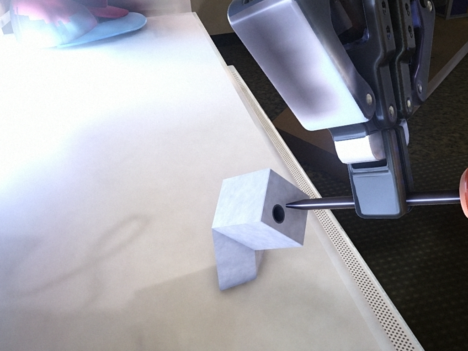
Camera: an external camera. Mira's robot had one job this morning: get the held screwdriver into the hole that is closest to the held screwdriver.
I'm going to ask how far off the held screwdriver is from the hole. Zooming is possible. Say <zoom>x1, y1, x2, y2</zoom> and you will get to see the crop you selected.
<zoom>240, 150, 340, 250</zoom>
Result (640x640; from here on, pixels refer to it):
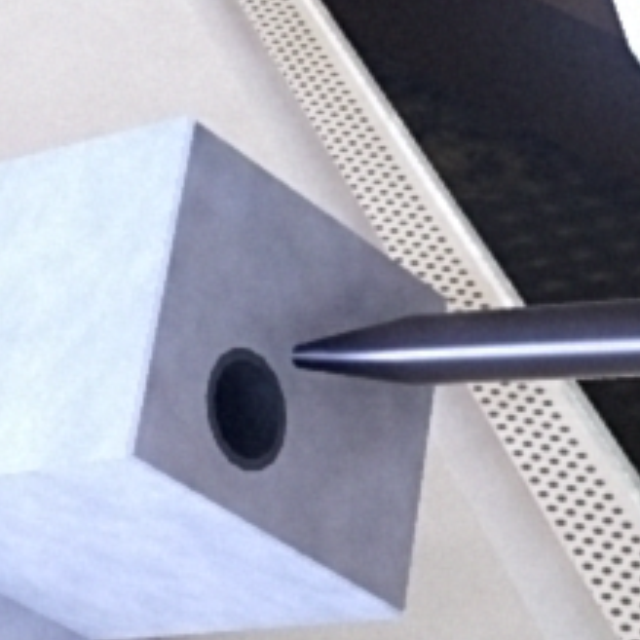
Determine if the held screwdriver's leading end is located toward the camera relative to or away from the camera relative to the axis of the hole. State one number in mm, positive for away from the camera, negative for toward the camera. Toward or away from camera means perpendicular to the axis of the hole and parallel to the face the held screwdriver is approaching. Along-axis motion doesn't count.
6
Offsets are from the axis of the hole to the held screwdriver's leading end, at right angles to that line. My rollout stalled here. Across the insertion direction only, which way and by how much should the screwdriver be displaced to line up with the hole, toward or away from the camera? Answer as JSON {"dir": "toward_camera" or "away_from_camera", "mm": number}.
{"dir": "toward_camera", "mm": 6}
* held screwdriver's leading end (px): (299, 356)
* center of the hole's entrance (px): (247, 409)
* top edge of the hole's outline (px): (238, 359)
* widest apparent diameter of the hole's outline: 101 px
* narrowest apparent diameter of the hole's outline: 63 px
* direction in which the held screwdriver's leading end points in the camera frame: [-0.70, 0.09, 0.71]
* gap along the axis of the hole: 1 mm
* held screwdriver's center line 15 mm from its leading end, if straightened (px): (447, 332)
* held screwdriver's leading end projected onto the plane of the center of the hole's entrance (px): (285, 358)
